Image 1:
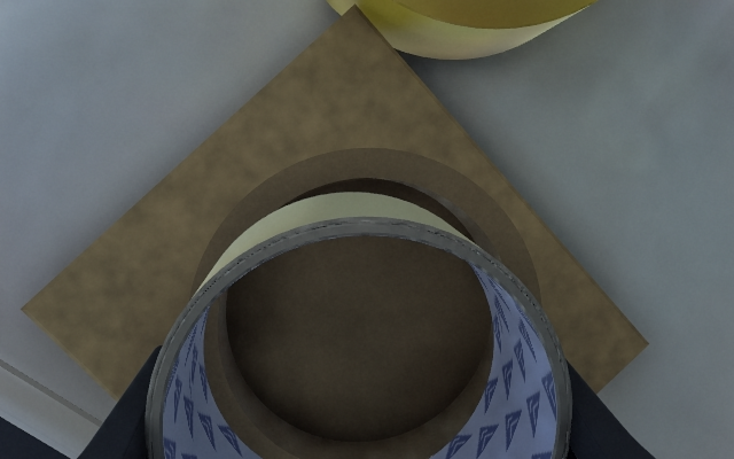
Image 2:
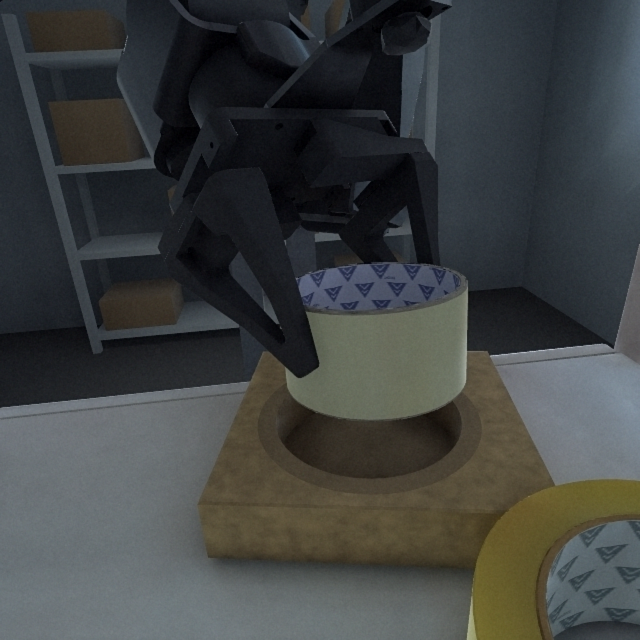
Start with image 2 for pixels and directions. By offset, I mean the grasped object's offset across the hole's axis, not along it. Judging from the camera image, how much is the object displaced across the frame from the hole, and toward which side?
4 mm toward the right

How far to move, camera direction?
6 mm toward the camera.

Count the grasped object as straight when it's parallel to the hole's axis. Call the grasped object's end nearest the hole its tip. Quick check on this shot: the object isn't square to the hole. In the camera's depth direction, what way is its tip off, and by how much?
Toward the camera, 4°

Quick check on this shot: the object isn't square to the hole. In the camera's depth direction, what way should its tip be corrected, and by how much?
Away from the camera, 4°

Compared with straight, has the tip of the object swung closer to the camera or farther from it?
closer

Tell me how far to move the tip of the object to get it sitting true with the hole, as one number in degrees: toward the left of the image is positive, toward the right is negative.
2°

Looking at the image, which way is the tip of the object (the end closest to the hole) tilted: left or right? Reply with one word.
right
